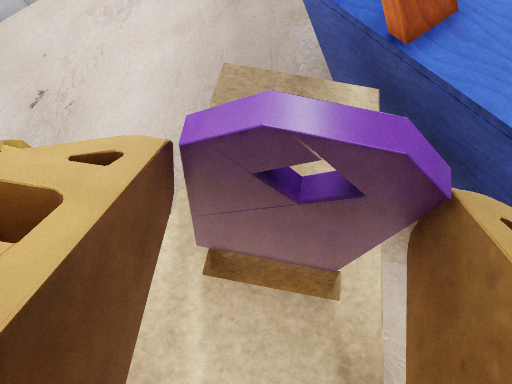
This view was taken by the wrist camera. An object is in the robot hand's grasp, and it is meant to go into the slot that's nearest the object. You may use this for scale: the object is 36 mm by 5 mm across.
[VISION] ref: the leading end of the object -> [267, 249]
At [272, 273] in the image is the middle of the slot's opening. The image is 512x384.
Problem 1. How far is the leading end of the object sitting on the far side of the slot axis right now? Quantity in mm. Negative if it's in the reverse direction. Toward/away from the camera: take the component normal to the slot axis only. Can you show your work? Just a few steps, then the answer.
Leading end at [267, 249], slot at [272, 273]
Gap along the axis ≈ 18.7 mm
Pushed straight in, it lands at [261, 279]
Its miss has a component of 9.3 px toward the camera
Scale that way ≈ 3.16 px/mm
Offset = 9.3 / 3.16 = 2.9 mm
Answer: -2.9

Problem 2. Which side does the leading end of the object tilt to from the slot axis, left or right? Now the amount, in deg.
Left, 4°

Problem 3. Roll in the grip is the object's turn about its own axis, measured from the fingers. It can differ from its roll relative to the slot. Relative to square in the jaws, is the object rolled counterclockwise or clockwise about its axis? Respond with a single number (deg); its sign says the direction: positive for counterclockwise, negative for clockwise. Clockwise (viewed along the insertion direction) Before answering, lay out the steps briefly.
Across its leading end, its midline runs from [197, 236] to [336, 263]
Square in the fingers, that would run from [197, 236] to [336, 263]
So it's rolled about 0°
Answer: 0

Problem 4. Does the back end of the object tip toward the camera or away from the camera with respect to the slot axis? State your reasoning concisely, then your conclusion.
If it were straight, the object would be seen about 28° from end-on
It's seen about 15° from end-on
Its back end leans 28 - 15 = 13° toward the camera, so its leading end points away from the camera
Answer: Toward
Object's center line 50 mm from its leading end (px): [311, 169]
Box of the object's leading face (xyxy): [195, 226, 337, 272]
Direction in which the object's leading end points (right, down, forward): [-0.10, 0.36, 0.93]
